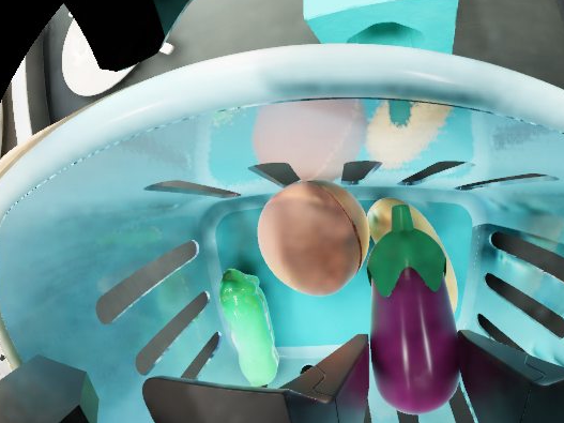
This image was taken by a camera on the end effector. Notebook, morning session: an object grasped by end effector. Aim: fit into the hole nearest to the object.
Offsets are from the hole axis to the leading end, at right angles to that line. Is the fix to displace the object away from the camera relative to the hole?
Yes
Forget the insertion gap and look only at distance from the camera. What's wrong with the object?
Too close to the camera.
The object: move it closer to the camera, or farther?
Farther
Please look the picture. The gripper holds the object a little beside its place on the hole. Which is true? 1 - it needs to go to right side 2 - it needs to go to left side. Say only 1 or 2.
1
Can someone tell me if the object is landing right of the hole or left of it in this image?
It's landing left of it.
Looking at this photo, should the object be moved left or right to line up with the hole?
It should be moved right.
